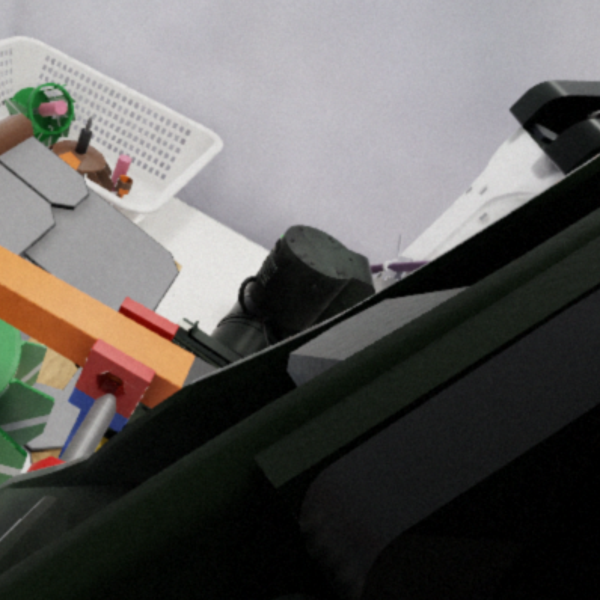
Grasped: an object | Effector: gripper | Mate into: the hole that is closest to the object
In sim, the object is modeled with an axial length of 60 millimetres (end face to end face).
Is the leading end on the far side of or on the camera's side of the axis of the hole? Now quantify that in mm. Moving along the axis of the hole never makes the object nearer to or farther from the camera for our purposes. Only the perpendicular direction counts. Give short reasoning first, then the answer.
Leading end at [110, 398], hole at [110, 384]
Gap along the axis ≈ 6.4 mm
Pushed straight in, it lands at [119, 382]
Its miss has a component of 7.2 px towards the camera
Scale that way ≈ 2.36 px/mm
Offset = 7.2 / 2.36 = 3.1 mm
Answer: camera's side, 3.1 mm
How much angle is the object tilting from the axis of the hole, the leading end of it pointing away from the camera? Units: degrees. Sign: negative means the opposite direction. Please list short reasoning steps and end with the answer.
Leading end at [110, 398]
20 mm back along its center line: [82, 447]
If it were straight, that would be at [76, 457]
The difference has a component of 9.3 px towards the camera
At about 2.37 px/mm, that's 9.3 / 2.37 = 3.9 mm
Its rear end leans asin(3.9 / 20) = 11° that way, so its leading end points away from the camera
Answer: 11
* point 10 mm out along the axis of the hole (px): [95, 410]
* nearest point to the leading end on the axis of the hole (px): [100, 400]
